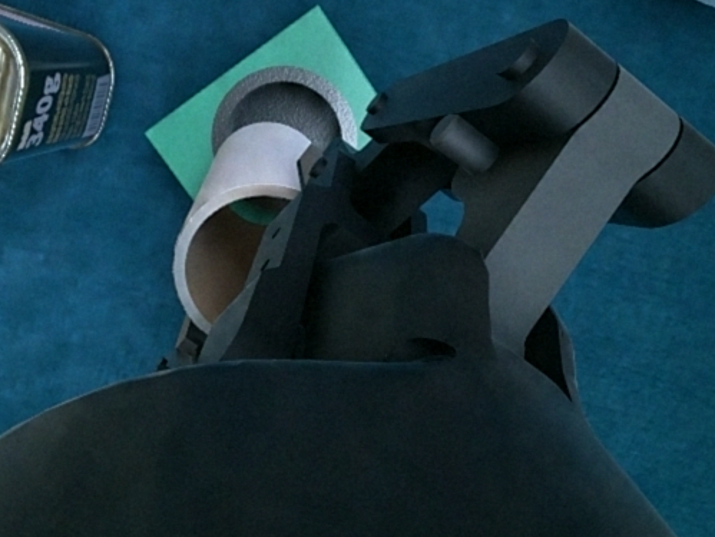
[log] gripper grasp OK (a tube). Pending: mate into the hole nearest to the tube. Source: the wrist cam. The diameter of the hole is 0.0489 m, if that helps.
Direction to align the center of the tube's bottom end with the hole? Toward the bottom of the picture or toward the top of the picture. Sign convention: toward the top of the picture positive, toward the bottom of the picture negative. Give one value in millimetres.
14.9

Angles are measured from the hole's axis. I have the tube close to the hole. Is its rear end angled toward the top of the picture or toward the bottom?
Bottom

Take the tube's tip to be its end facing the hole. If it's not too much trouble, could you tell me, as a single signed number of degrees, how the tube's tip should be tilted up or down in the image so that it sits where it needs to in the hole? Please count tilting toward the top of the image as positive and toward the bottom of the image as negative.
-4°

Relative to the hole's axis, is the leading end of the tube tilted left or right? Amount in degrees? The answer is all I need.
left, 3°

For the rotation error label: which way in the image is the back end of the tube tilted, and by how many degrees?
Right, 3°

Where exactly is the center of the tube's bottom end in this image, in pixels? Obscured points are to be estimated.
(267, 178)

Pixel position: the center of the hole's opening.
(283, 140)

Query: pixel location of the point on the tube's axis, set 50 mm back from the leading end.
(266, 215)

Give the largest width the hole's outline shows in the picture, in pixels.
118 px

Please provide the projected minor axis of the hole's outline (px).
116 px

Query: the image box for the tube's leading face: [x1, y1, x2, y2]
[211, 122, 323, 231]

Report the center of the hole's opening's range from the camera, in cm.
23.6 cm

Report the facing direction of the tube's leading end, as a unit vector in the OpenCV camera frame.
[0.03, -0.28, 0.96]

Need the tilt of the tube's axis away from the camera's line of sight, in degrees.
14°

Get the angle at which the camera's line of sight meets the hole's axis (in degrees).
6°

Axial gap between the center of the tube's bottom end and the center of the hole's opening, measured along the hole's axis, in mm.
Unclear when looking along the axis: probably 0 to 17 mm. A side view would settle it.

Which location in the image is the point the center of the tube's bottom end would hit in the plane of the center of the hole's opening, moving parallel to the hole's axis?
(268, 176)

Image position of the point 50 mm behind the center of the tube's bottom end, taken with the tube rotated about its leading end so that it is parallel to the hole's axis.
(257, 204)
